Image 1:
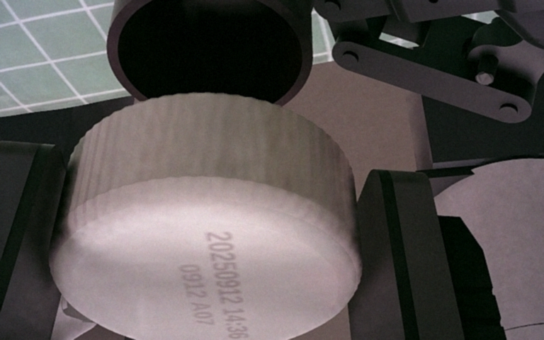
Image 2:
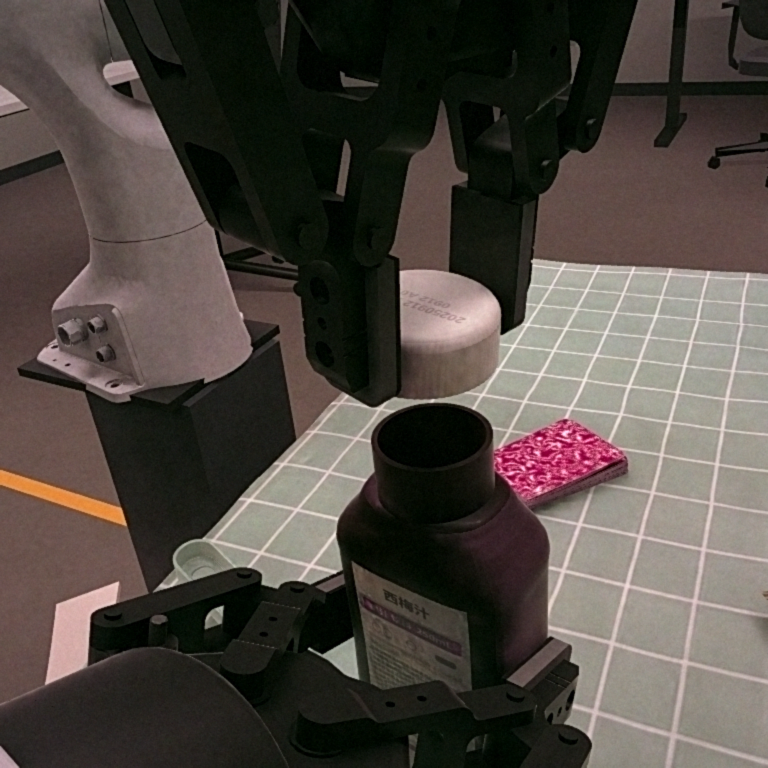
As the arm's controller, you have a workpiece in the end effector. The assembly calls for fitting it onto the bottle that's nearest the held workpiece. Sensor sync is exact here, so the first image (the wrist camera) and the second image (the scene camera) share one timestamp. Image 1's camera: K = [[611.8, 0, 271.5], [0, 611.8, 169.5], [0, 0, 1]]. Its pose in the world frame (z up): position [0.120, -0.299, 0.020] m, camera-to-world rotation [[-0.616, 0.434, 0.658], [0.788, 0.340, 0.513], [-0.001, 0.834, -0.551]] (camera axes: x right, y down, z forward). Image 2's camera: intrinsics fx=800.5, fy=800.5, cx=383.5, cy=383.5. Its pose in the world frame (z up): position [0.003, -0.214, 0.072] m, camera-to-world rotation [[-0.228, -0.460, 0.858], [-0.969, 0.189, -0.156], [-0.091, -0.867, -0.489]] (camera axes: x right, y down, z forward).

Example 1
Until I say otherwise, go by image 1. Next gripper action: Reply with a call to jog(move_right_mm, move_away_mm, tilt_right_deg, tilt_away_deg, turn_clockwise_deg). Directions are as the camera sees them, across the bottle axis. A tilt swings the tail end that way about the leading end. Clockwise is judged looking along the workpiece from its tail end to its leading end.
jog(-1.8, -0.3, 0, 6, 0)
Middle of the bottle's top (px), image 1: (210, 62)
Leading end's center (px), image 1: (213, 193)
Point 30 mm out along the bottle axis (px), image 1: (199, 216)
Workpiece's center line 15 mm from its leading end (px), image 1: (208, 284)
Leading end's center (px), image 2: (420, 355)
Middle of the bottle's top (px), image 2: (431, 434)
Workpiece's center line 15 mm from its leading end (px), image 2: (420, 305)
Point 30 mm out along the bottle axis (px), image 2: (424, 339)
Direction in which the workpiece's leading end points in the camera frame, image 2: [0.02, 0.83, 0.56]
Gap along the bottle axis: 25.8 mm
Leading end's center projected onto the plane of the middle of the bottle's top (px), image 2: (426, 436)
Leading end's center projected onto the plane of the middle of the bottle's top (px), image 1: (221, 64)
